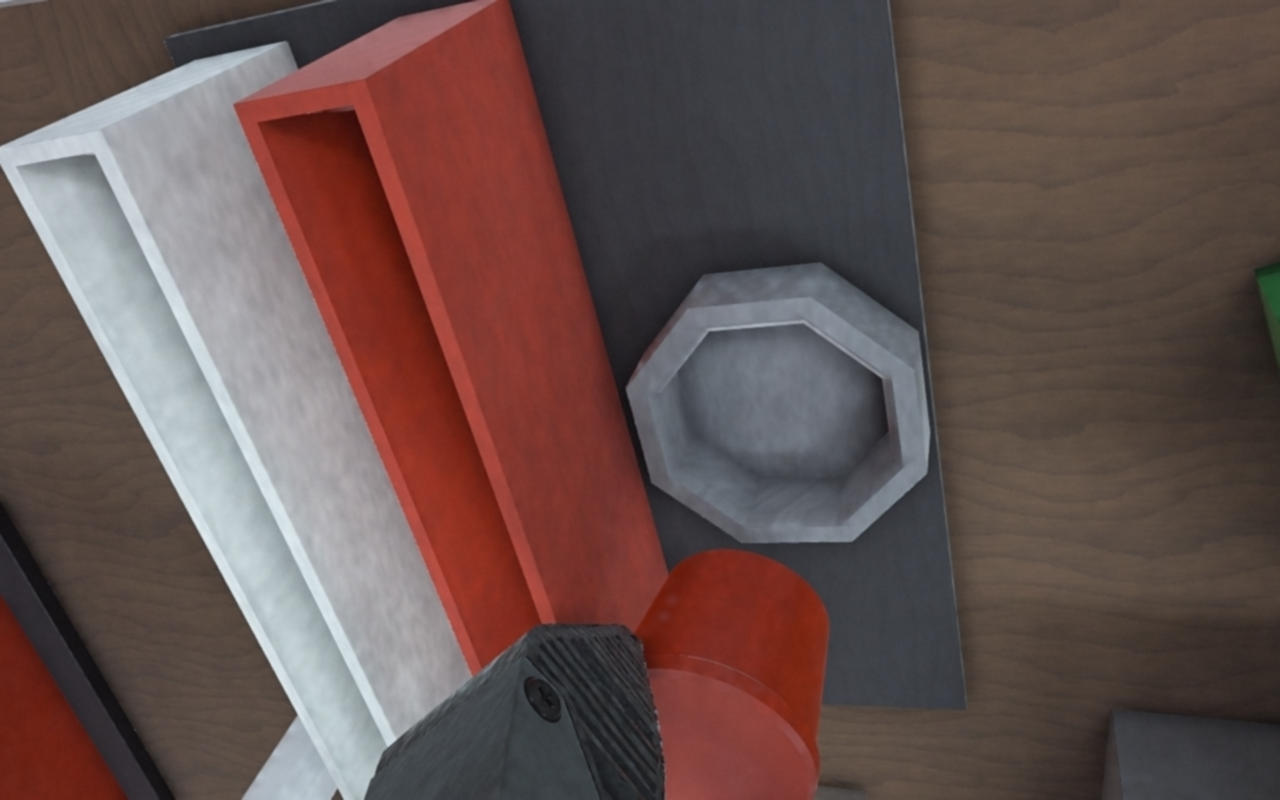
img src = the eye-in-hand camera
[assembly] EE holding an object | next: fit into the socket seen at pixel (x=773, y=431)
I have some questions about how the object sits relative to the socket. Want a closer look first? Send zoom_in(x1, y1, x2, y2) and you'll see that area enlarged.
zoom_in(470, 70, 1200, 800)
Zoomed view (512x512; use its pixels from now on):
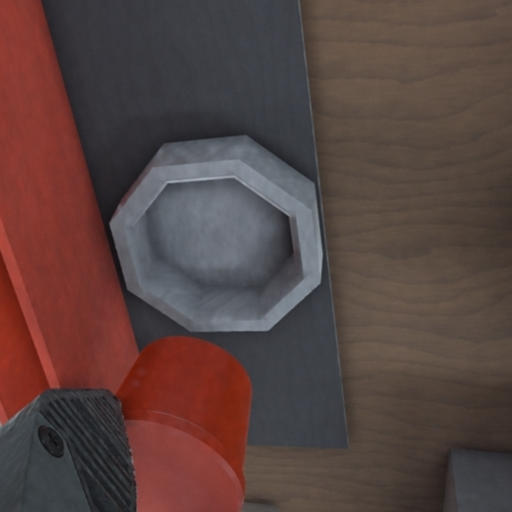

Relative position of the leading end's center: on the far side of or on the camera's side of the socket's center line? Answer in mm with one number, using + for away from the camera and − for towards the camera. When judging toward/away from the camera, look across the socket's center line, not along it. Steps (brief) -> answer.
Leading end at (193,380), socket at (212,253)
Gap along the axis ≈ 18.1 mm
Pushed straight in, it lands at (204,337)
Its miss has a component of 83.0 px away from the camera
Scale that way ≈ 2.81 px/mm
Offset = 83.0 / 2.81 = 29.5 mm
Final answer: 29.5

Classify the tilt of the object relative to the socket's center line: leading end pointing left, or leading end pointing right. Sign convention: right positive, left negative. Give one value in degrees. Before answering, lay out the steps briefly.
Leading end at (193,380)
30 mm back along its center line: (162,469)
If it were straight, that would be at (170,467)
The difference has a component of 6.7 px left
At about 4.24 px/mm, that's 6.7 / 4.24 = 1.6 mm
Its tail end leans asin(1.6 / 30) = 3° that way, so its leading end points right
Final answer: 3

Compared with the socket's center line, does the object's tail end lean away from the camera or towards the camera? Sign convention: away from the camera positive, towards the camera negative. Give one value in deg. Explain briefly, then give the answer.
Leading end at (193,380)
30 mm back along its center line: (162,469)
If it were straight, that would be at (170,467)
The difference has a component of 4.6 px away from the camera
At about 2.72 px/mm, that's 4.6 / 2.72 = 1.7 mm
Its tail end leans asin(1.7 / 30) = 3° that way, so its leading end points towards the camera
Final answer: 3

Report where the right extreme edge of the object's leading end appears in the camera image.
(250,400)

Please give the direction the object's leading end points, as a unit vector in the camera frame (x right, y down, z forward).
[0.32, -0.56, 0.77]

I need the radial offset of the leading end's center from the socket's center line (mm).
29.7
